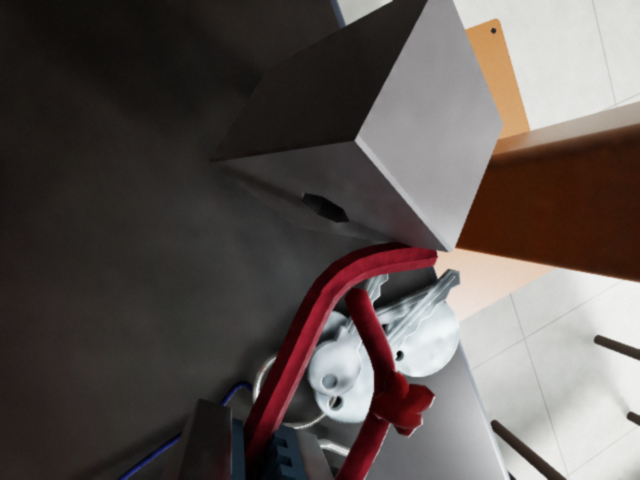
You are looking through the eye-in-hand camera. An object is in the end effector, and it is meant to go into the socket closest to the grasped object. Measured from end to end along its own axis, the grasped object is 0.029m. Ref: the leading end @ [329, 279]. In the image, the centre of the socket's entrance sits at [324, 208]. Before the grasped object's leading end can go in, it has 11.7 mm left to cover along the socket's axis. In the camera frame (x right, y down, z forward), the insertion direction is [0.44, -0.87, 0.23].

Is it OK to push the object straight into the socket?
Not yet. Tilt the object's tail end 5 degrees closer to the camera, pivoting on its leading end. Shift the object 6.6 mm left. Then push it straight in.

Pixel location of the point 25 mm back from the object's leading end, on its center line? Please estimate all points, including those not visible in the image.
[264, 416]

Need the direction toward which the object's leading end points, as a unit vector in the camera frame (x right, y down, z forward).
[0.43, -0.89, 0.14]

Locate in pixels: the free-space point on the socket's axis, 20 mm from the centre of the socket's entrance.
[274, 306]

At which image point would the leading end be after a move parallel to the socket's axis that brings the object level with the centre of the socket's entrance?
[356, 223]
